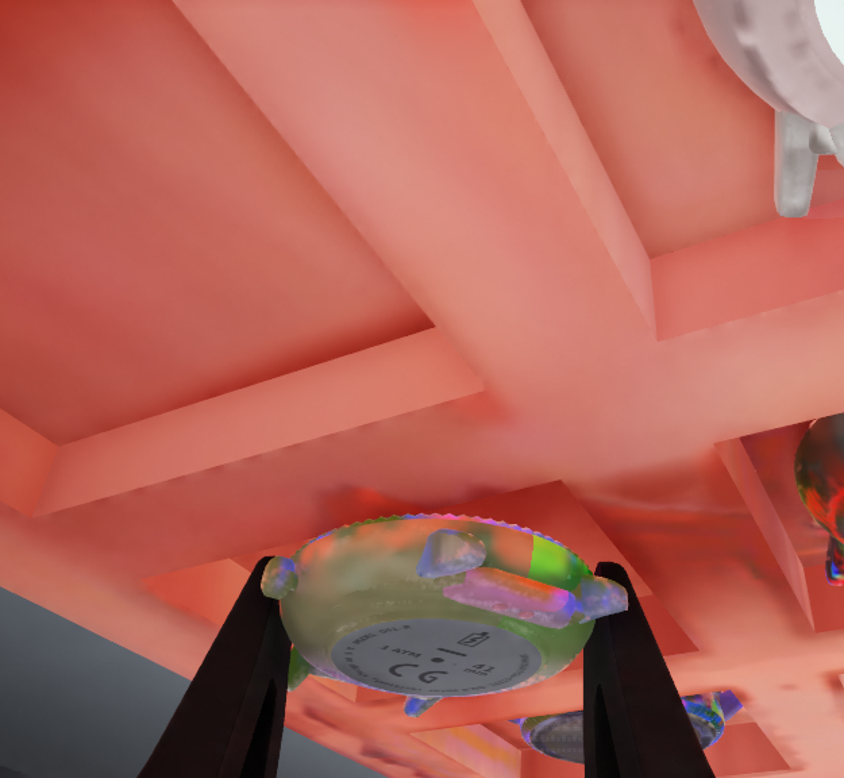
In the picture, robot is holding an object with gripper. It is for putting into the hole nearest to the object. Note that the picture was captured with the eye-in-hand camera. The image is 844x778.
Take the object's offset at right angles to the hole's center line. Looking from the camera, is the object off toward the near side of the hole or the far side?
Near side
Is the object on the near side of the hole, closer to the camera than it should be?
Yes
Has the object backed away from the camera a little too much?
No
